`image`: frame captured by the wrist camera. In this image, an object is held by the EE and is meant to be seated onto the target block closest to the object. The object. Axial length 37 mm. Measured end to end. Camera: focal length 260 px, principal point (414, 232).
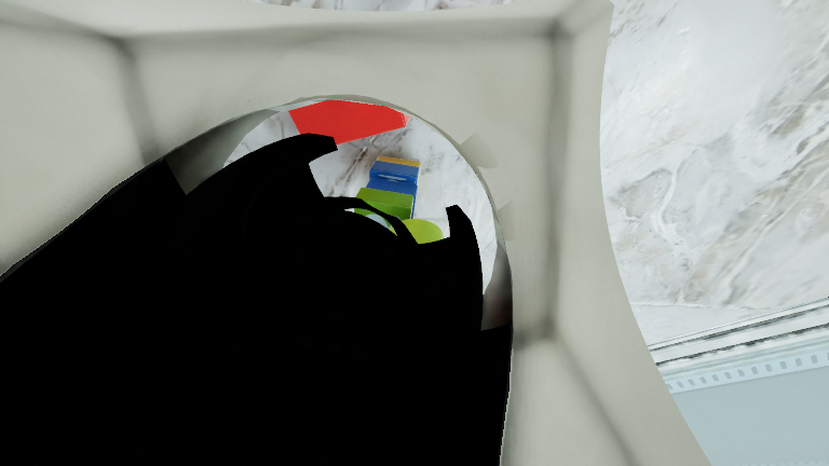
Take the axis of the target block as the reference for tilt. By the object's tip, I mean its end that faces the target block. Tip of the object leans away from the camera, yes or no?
No
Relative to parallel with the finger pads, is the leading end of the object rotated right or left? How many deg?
Can't tell exactly from this view: somewhere between 47 degrees left and 33 degrees right. I'd look again from closer, or from another side.
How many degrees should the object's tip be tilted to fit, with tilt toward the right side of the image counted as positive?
7°
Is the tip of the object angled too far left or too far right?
Too far left
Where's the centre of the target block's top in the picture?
(381, 227)
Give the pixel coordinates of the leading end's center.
(415, 237)
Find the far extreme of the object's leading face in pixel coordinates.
(409, 253)
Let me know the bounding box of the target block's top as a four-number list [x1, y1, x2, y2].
[352, 199, 410, 252]
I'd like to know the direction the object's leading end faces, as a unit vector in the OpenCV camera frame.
[0.03, -0.76, 0.65]
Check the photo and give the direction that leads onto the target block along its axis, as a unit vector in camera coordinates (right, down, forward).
[0.10, -0.60, 0.79]
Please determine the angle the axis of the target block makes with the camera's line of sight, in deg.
38 degrees
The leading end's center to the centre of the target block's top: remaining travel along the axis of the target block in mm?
5.4 mm
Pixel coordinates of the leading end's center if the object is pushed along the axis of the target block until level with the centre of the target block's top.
(416, 231)
